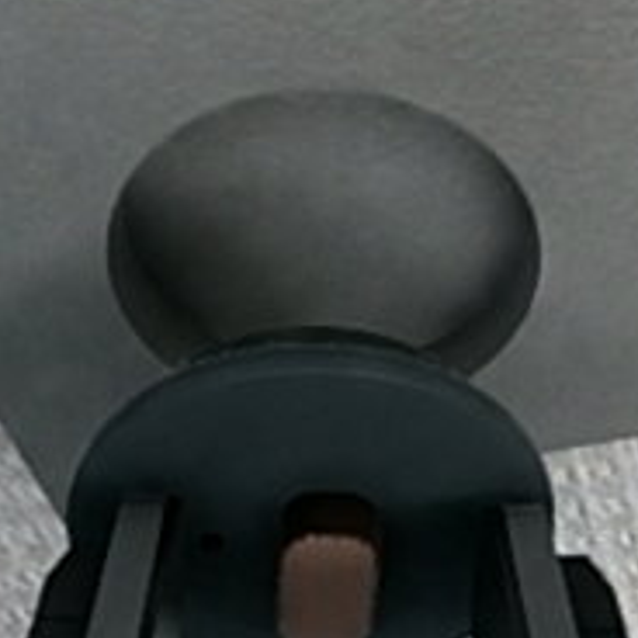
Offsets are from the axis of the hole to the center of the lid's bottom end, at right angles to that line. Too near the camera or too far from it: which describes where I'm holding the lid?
Too far from it.
